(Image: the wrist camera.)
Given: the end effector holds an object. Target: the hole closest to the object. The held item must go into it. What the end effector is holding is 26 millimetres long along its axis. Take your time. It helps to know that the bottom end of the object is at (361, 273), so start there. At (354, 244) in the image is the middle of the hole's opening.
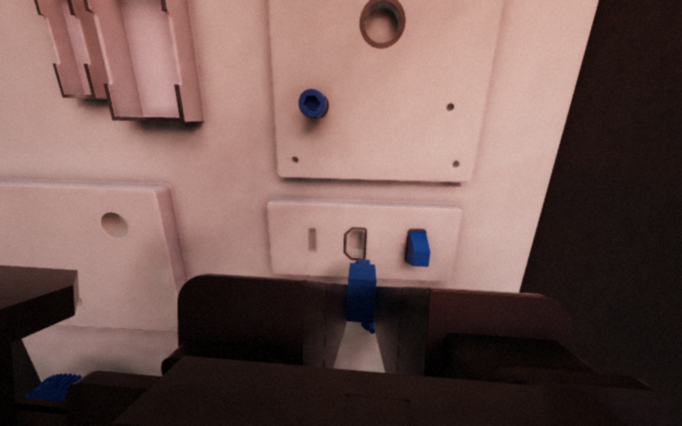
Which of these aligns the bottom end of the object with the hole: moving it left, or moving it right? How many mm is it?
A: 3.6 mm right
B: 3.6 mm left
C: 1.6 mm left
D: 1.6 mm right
B

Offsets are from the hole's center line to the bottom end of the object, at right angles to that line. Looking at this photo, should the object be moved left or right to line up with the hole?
It should be moved left.

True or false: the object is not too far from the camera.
False

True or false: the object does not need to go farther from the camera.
True

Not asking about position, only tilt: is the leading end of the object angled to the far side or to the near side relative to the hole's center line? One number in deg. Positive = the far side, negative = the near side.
5

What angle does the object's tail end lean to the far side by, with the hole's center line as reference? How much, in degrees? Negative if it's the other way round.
-5

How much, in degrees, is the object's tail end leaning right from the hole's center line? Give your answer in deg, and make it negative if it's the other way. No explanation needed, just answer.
-1
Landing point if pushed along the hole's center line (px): (360, 249)
